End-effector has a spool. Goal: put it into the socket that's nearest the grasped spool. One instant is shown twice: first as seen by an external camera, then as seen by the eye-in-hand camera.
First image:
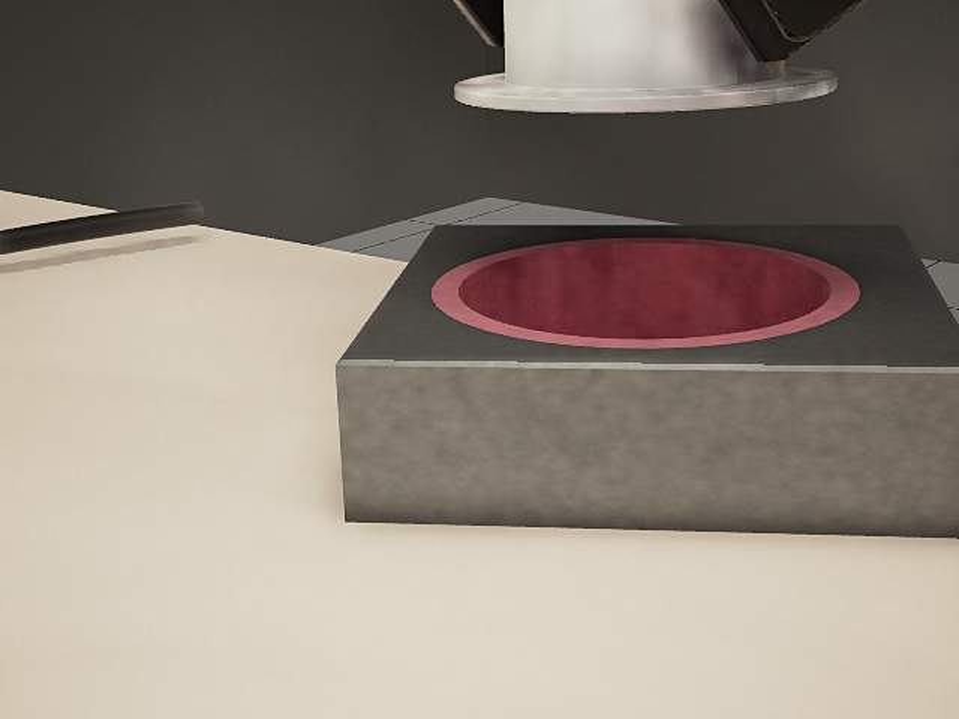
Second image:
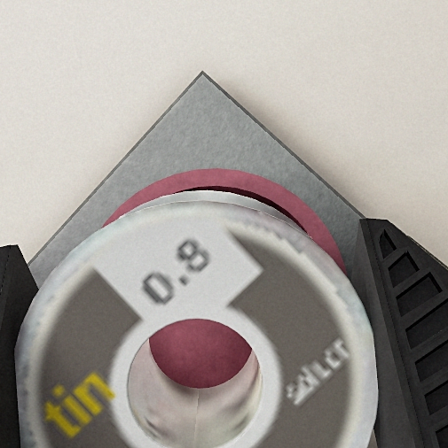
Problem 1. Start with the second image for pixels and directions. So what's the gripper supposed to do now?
Tilt the spool's back end 3.6° to the left, pivoting on its leading end. Then slide it straight in.
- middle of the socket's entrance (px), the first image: [642, 285]
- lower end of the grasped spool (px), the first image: [643, 96]
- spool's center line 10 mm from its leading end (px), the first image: [642, 29]
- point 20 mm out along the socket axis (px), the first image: [642, 160]
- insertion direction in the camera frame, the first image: [0.03, 0.95, 0.31]
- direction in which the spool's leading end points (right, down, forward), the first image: [0.04, 0.97, 0.24]
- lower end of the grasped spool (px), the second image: [201, 334]
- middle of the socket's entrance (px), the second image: [211, 306]
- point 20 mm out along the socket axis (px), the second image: [205, 324]
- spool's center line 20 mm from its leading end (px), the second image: [199, 365]
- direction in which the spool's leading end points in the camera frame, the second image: [-0.01, -0.01, 1.00]
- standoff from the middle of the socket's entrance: 30 mm
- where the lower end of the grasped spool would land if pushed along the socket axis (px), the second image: [210, 306]
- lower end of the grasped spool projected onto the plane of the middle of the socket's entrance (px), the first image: [643, 286]
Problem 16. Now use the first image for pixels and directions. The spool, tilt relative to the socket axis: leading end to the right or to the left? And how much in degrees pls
right, 1.0°
